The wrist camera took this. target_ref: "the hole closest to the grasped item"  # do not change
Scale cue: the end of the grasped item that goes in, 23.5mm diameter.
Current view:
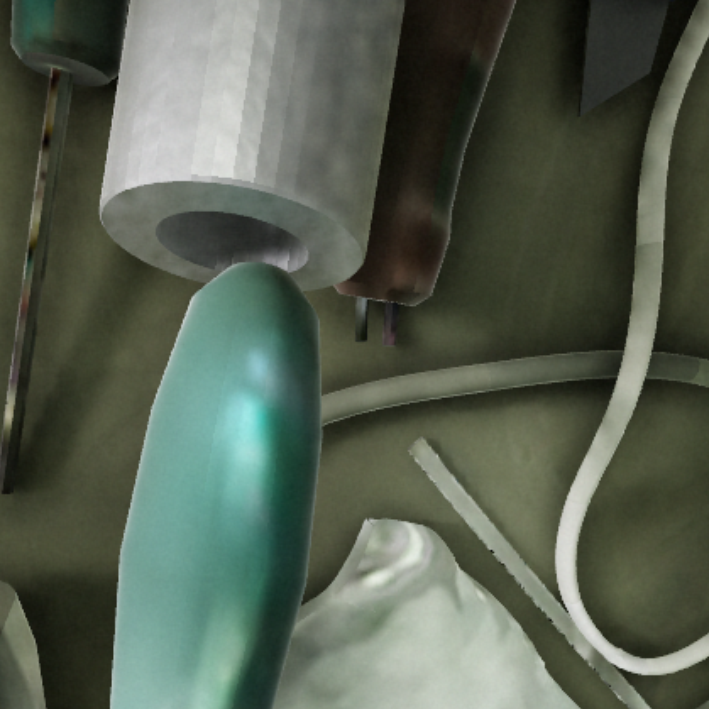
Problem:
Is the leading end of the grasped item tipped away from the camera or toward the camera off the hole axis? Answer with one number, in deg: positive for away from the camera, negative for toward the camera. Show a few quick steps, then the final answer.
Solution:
If it were straight, the grasped item would be seen about 71° from end-on
It's seen about 61° from end-on
Its back end leans 71 - 61 = 10° toward the camera, so its leading end points away from the camera
So: 10
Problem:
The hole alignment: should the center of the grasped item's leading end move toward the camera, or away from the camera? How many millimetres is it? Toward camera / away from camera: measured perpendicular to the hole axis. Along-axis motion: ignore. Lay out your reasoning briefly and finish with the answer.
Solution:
Leading end at (264, 274), hole at (232, 247)
Gap along the axis ≈ 1.4 mm
Pushed straight in, it lands at (265, 266)
Its miss has a component of 13.7 px away from the camera
Scale that way ≈ 2.29 px/mm
Offset = 13.7 / 2.29 = 6.0 mm
So: toward, 6.0 mm
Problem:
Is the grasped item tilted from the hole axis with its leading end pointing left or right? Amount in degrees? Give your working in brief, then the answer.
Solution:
Leading end at (264, 274)
50 mm back along its center line: (209, 571)
If it were straight, that would be at (219, 571)
The difference has a component of 10.3 px left
At about 6.21 px/mm, that's 10.3 / 6.21 = 1.7 mm
Its back end leans asin(1.7 / 50) = 2° that way, so its leading end points right
So: right, 2 degrees
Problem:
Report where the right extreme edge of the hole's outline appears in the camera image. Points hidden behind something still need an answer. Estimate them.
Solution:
(308, 259)
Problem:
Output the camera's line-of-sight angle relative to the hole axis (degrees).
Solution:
69 degrees
